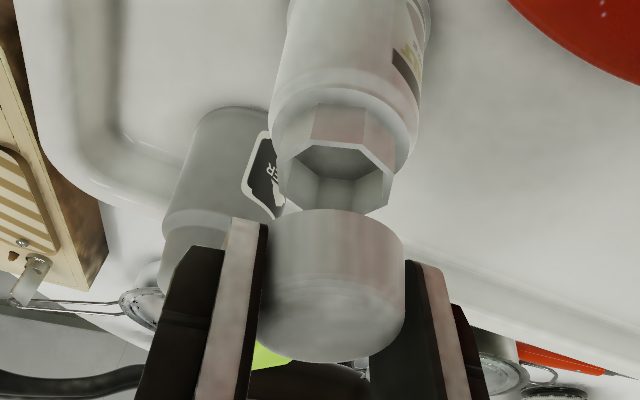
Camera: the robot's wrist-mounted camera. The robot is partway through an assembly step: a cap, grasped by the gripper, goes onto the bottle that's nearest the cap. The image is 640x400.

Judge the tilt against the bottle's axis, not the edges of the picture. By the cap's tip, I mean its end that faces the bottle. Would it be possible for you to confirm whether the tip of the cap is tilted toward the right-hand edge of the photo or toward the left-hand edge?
It is tilted toward the left-hand edge.

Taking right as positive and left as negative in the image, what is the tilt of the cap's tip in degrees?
-7°

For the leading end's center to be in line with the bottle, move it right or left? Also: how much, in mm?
0.6 mm left

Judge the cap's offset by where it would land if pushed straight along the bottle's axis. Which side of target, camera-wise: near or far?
Far.

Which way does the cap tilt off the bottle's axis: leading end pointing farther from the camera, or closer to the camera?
farther

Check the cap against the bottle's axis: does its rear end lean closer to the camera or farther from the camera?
closer

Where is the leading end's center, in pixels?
[324, 262]

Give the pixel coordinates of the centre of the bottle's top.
[333, 183]

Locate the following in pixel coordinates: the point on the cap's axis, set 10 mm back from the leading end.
[324, 306]

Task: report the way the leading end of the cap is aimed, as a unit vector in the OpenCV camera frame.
[0.01, -0.73, 0.69]

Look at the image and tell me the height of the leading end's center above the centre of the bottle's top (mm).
15.8

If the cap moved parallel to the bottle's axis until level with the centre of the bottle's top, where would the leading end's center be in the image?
[333, 201]

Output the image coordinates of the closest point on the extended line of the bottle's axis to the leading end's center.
[324, 245]
